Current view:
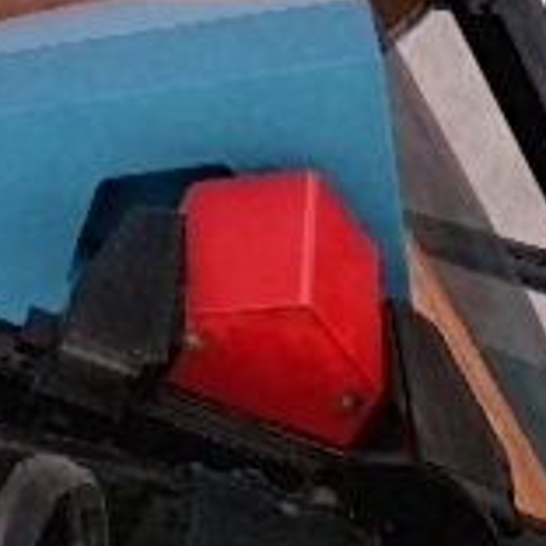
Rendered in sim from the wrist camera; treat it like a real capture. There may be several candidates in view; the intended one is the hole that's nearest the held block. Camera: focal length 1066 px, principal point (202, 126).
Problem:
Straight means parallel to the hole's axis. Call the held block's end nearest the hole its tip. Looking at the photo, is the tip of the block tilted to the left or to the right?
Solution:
To the right.
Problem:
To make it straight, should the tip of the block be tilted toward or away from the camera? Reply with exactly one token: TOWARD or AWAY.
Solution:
AWAY
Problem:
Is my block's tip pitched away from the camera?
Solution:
No.
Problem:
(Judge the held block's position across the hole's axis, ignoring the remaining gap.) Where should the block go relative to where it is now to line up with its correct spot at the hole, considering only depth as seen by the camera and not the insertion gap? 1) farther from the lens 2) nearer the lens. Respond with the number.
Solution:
1
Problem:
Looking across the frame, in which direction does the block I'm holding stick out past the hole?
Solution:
To the right.
